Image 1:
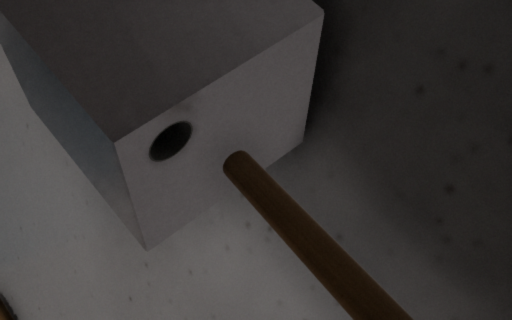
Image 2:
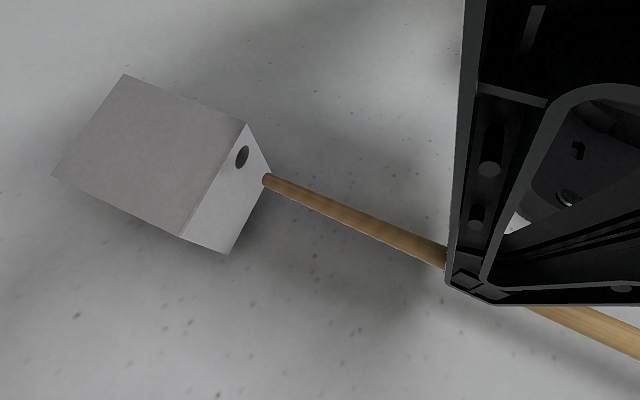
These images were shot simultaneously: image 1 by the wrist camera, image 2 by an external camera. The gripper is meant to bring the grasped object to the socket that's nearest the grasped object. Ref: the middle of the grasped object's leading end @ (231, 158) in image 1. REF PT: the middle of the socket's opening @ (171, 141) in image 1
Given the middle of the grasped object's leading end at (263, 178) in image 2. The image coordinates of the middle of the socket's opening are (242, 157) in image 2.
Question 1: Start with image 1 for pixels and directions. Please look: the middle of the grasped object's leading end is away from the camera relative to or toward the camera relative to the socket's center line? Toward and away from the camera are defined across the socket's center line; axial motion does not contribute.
Away

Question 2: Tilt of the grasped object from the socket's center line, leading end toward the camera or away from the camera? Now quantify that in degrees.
Toward, 1 deg
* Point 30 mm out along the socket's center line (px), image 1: (325, 310)
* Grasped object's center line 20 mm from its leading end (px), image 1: (333, 267)
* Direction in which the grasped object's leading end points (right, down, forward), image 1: [-0.64, -0.67, 0.38]
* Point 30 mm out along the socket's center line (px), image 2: (342, 199)
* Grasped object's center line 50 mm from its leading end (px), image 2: (430, 251)
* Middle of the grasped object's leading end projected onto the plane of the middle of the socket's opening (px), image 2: (244, 169)
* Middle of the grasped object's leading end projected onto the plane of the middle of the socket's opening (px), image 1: (202, 128)

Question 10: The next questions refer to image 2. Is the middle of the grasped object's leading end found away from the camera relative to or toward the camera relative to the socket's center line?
Away

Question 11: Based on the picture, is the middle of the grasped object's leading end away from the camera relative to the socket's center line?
Yes

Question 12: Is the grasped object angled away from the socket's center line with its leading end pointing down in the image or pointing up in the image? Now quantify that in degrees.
Up, 1 deg
